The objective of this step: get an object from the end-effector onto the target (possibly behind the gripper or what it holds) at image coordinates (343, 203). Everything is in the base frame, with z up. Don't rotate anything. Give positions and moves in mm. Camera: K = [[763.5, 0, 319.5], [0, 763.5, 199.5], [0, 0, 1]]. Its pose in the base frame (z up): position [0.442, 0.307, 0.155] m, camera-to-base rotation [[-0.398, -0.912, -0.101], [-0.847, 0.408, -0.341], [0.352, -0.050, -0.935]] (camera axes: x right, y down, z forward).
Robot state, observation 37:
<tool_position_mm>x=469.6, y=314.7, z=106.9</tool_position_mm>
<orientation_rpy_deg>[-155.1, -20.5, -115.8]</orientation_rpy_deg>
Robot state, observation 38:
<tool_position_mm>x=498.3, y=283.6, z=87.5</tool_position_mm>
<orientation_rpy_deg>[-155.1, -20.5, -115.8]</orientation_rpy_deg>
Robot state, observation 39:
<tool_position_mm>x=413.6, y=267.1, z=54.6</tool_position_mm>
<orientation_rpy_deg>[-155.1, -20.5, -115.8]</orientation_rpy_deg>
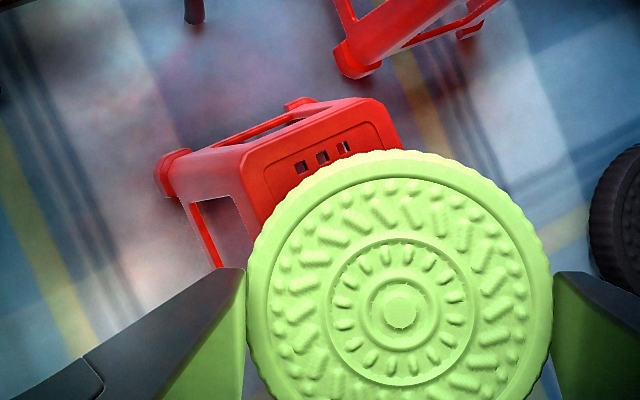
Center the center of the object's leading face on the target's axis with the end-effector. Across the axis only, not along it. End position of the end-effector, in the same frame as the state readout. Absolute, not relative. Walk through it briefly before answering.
Now at x=413.6, y=267.1, z=54.6
Move by x=15.0, y=-3.0, z=0.0
x: 413.6 + 15.0 = 428.6
y: 267.1 - 3.0 = 264.1
z: 54.6 + 0.0 = 54.6
=> x=428.6, y=264.1, z=54.6
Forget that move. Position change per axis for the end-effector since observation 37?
x=-56.0, y=-47.6, z=-52.3
